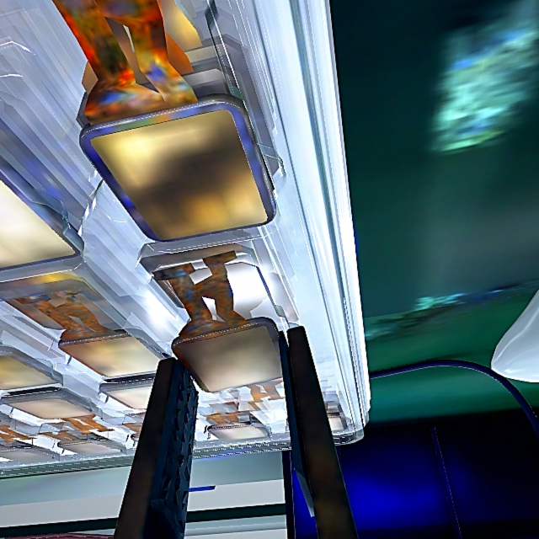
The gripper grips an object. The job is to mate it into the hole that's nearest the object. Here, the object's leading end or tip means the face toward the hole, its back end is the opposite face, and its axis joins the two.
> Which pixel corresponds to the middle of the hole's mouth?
(234, 326)
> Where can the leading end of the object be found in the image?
(234, 355)
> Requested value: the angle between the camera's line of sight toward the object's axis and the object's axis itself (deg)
59
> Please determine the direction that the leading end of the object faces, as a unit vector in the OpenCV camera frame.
[-0.13, -0.74, 0.66]
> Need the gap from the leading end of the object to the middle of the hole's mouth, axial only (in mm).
8.5
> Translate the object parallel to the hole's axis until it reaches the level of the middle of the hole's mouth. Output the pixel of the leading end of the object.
(234, 332)
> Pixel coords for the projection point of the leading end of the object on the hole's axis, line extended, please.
(234, 349)
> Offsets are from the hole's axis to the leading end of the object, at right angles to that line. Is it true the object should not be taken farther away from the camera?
Yes
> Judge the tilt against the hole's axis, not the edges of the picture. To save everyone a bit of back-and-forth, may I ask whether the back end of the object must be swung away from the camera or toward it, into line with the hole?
Away
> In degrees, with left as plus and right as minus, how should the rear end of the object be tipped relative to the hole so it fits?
+4°
